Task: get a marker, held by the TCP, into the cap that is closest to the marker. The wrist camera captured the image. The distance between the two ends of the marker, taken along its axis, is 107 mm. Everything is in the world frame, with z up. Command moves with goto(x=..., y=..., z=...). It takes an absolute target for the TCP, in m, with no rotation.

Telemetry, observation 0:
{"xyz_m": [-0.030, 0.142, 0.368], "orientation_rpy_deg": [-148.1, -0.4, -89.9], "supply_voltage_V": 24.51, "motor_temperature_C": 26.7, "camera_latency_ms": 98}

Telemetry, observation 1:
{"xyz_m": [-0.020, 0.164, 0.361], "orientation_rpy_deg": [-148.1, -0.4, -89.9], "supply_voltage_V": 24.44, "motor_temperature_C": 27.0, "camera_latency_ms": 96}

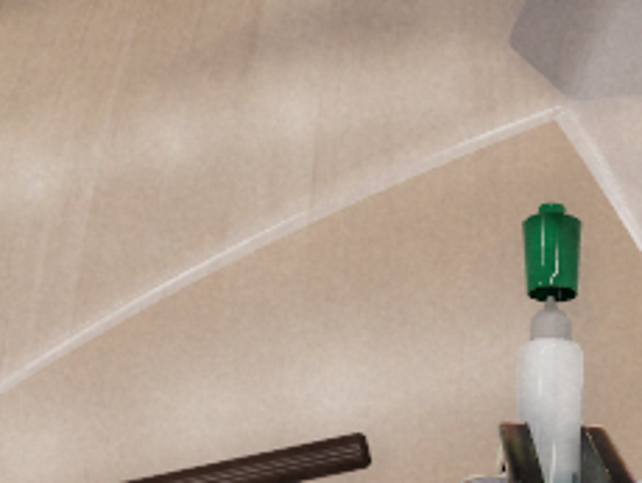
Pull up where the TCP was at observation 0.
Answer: [-0.030, 0.142, 0.368]
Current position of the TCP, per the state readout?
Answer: [-0.020, 0.164, 0.361]
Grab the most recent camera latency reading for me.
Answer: 96 ms
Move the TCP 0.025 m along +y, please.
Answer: goto(x=-0.020, y=0.189, z=0.361)
